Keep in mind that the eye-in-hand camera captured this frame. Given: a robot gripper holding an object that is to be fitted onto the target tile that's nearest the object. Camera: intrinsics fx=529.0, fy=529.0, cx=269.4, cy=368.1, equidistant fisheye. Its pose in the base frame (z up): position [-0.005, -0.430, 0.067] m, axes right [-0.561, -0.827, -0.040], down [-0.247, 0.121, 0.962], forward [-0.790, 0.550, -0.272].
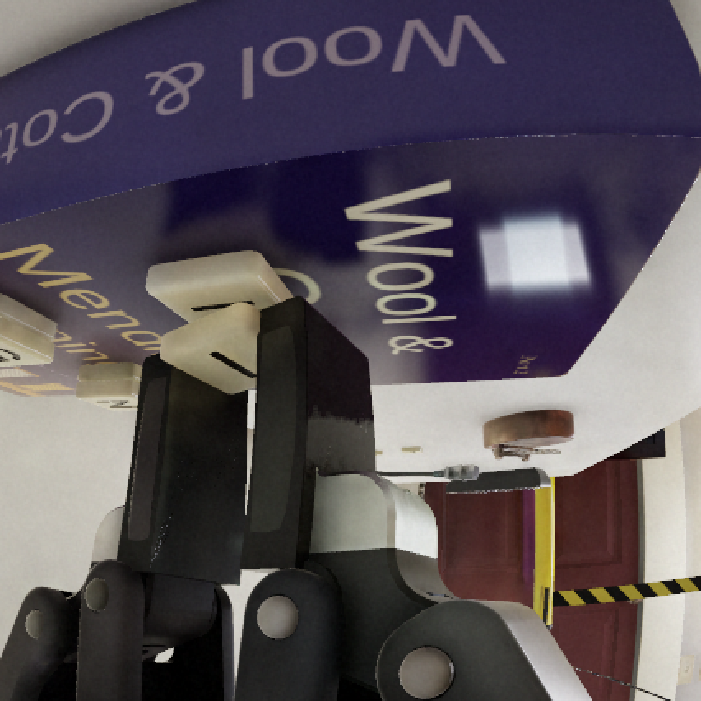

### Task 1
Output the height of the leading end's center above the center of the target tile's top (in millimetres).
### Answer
4.0 mm

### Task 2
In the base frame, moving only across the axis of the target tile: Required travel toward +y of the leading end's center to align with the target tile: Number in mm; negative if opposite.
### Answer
-1.7

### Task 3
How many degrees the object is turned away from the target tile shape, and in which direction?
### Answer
18° counterclockwise

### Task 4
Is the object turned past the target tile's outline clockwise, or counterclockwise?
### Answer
counterclockwise

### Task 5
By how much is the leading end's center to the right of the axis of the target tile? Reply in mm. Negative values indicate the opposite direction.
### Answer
2.8

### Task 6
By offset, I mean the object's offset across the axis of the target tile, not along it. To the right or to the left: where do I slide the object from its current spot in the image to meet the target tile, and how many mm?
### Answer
To the left, 2.8 mm

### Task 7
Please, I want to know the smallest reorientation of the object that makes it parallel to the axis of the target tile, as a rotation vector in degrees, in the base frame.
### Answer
[-7, -8, 0]

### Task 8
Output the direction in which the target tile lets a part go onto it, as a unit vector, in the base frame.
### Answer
[0.00, 0.00, -1.00]

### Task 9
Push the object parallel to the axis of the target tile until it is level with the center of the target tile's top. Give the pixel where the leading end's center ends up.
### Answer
[237, 321]

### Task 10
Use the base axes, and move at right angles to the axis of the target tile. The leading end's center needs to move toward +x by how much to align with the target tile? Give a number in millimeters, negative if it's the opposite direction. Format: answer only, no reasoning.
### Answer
6.4

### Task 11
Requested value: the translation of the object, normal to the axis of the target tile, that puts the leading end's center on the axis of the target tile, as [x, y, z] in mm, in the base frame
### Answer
[6.4, -1.7, 0.0]

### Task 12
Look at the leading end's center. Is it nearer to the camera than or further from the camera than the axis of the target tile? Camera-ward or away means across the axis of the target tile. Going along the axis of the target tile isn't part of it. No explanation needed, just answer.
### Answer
Further

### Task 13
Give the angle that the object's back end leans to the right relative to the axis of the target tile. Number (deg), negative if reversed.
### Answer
0

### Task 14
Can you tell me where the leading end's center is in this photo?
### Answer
[236, 342]

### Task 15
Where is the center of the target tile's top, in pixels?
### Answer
[222, 306]

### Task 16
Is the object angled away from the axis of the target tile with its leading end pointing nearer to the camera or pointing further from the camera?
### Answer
Further

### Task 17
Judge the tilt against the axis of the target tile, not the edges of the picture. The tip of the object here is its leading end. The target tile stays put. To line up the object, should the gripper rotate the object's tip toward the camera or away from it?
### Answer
Rotate the tip 11° toward the camera.
